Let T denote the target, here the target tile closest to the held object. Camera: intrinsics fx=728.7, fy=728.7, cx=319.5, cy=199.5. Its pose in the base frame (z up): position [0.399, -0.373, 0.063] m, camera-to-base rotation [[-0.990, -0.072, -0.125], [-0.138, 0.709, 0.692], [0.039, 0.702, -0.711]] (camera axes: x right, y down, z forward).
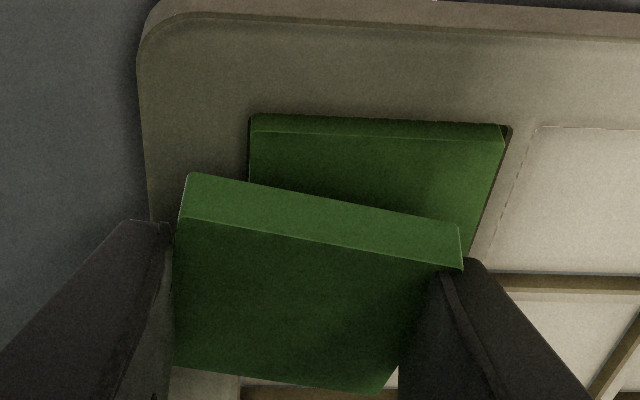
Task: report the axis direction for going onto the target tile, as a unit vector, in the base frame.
[0.00, 0.00, -1.00]

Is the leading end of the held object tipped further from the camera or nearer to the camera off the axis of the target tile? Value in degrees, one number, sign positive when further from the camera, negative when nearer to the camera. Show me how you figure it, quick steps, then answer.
If it were straight, the held object would be seen about 51° from end-on
It's seen about 54° from end-on
Its tail end leans 54 - 51 = 3° further from the camera, so its leading end points nearer to the camera
Final answer: -3

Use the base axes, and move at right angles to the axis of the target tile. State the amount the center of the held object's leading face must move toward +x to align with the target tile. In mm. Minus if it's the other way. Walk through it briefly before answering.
Move to the right ≈ 7.4 mm, along [-0.98, -0.19, 0.00]
Move further from the camera ≈ 0.4 mm, along [-0.19, 0.98, 0.00]
x: 7.4 × -0.98 + 0.4 × -0.19 = -7.3 mm
Final answer: -7.3

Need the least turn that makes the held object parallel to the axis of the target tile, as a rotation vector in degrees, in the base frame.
[4, -3, 0]

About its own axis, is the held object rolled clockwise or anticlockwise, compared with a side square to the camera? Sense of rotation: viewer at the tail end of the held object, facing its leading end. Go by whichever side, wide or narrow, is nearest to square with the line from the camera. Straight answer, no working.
clockwise

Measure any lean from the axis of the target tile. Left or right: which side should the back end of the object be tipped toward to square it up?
Right

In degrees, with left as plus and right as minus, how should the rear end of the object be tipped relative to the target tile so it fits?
-4°

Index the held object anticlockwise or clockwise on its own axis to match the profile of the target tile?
anticlockwise

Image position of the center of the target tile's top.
[363, 226]

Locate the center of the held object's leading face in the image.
[296, 276]

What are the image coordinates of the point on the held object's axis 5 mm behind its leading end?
[293, 318]

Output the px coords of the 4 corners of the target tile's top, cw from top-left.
[249, 129], [509, 142], [451, 301], [243, 295]

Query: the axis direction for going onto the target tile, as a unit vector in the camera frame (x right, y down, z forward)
[-0.04, -0.70, 0.71]

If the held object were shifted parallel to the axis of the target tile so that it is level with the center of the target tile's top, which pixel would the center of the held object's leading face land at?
[295, 228]

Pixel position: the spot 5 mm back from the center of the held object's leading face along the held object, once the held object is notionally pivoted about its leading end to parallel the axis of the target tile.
[297, 316]
